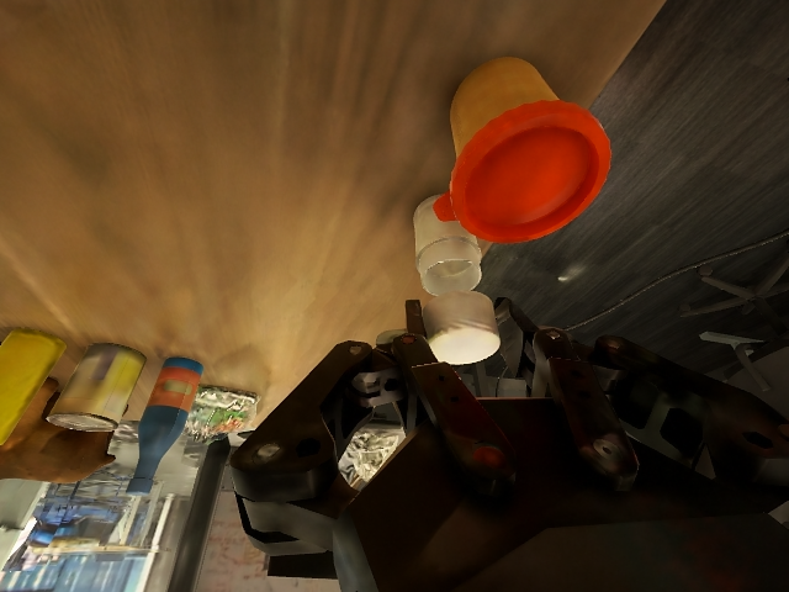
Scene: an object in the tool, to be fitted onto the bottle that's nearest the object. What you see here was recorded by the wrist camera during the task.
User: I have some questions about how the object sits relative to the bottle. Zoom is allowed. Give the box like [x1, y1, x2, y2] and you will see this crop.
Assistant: [400, 210, 570, 380]
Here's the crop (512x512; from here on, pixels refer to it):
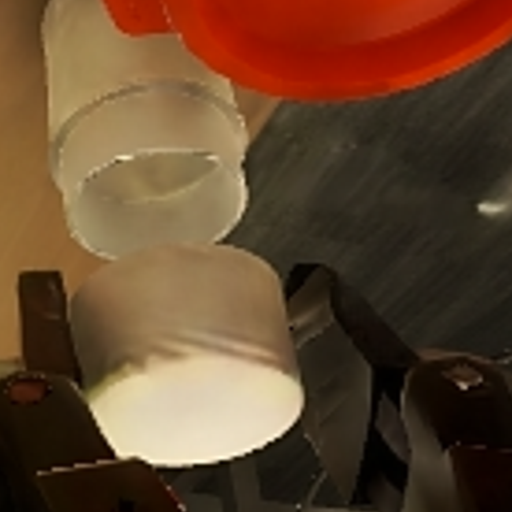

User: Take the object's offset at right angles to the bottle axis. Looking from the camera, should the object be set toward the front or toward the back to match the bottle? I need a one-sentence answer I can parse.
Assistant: It should be set toward the front.

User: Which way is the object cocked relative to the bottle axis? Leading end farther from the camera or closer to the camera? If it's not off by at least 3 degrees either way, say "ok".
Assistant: ok

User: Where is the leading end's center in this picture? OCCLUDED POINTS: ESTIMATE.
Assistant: (173, 306)

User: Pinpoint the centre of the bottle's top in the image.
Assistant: (156, 210)

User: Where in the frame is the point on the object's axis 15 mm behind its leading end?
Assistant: (187, 390)

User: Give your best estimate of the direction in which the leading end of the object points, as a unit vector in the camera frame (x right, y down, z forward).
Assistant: [-0.02, -0.80, 0.60]

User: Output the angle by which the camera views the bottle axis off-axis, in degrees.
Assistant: 51

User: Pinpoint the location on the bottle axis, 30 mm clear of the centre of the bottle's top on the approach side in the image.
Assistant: (180, 368)

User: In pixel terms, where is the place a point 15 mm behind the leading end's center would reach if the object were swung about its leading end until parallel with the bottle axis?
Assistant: (187, 390)

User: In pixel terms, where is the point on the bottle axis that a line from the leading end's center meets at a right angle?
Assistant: (169, 295)

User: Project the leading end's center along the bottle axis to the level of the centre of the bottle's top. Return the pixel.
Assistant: (160, 221)
